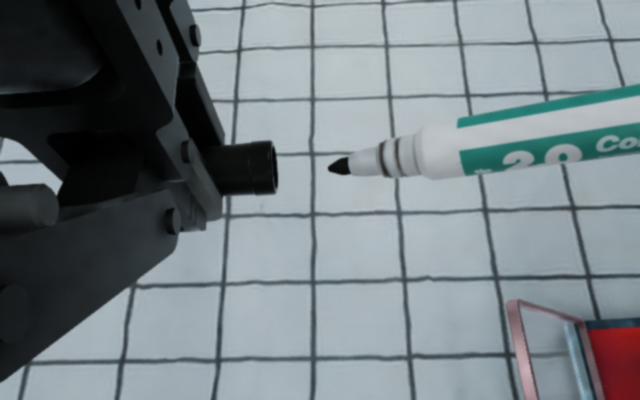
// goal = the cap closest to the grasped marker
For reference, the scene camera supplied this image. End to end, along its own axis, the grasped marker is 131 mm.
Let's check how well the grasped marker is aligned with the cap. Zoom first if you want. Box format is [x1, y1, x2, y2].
[250, 90, 420, 260]
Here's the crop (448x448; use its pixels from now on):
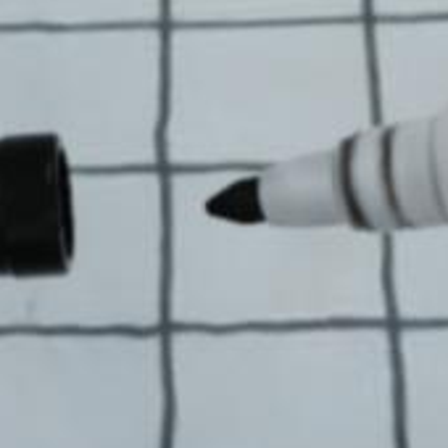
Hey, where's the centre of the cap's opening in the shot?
(65, 204)
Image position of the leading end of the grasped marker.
(206, 208)
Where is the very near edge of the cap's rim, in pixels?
(59, 204)
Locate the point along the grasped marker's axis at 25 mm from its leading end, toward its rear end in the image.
(413, 174)
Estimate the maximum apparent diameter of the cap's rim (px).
114 px
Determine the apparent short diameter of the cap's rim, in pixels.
13 px
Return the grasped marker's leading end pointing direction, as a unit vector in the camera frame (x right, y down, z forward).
[-0.90, 0.12, 0.43]
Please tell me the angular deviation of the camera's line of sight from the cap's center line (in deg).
84°
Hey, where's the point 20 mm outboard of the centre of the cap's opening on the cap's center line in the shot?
(243, 191)
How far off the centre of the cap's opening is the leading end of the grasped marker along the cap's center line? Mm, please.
15.8 mm
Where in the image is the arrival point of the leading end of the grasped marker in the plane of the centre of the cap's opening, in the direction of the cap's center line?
(73, 217)
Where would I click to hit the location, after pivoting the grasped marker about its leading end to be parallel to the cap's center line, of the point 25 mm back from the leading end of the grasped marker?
(419, 193)
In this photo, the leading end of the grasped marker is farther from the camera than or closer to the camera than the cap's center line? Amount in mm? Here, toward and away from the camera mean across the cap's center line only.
Hard to tell from this view: somewhere between 2.0 mm closer and 10.0 mm farther. I'd look again from closer, or from another side.
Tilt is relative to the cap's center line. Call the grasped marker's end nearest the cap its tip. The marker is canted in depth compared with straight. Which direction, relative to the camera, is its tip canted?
Away from the camera
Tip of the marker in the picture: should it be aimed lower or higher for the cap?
higher
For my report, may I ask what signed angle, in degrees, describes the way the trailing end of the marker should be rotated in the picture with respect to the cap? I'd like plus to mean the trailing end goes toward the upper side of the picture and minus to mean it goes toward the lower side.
-5°
